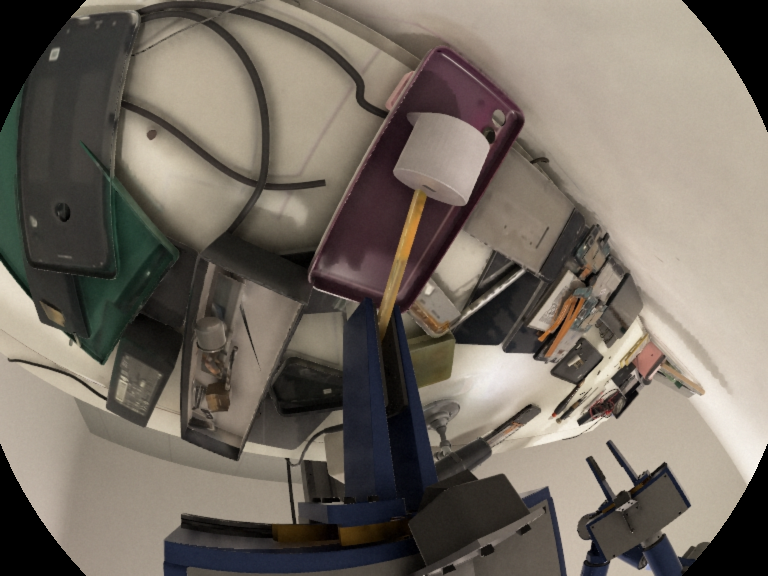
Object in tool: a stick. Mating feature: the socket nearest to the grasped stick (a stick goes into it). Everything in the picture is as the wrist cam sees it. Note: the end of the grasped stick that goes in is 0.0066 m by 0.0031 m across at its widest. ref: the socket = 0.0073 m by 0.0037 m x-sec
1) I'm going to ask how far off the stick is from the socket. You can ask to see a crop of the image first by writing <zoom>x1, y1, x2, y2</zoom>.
<zoom>370, 170, 470, 270</zoom>
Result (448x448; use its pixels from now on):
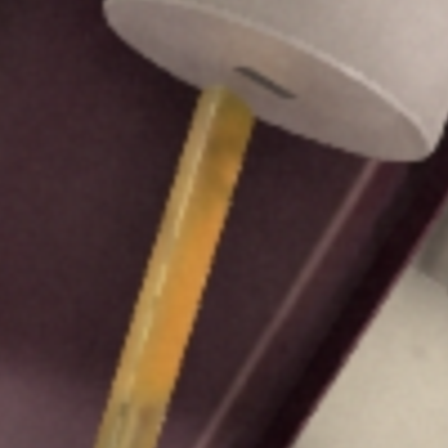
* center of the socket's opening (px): (266, 83)
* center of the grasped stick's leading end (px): (231, 94)
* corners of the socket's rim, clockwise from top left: (230, 66), (248, 66), (301, 99), (282, 98)
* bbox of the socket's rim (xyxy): [230, 66, 301, 99]
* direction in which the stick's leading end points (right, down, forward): [0.30, -0.95, -0.03]
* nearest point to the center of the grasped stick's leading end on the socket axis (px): (260, 95)
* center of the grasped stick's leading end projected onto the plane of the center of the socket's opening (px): (236, 82)
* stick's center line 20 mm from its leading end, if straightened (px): (156, 260)

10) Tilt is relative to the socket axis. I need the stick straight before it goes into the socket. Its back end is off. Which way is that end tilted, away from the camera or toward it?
Toward the camera.

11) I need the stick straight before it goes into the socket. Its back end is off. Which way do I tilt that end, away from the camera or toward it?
Away from the camera.

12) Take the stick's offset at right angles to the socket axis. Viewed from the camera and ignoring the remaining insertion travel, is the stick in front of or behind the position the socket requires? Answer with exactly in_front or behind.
behind

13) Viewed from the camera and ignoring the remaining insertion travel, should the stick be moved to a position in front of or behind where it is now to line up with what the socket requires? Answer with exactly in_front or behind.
in_front

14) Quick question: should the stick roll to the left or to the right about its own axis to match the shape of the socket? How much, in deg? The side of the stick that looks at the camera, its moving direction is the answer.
Can't tell exactly from this view: probably between 25° left and 10° right. I'd look again from closer, or from another side.

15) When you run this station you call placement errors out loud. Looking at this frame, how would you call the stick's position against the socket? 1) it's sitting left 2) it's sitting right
1

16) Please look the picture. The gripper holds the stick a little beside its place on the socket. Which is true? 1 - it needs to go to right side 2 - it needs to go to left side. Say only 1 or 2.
1

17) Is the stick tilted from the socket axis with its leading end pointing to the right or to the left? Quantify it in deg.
7° left
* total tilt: 10°
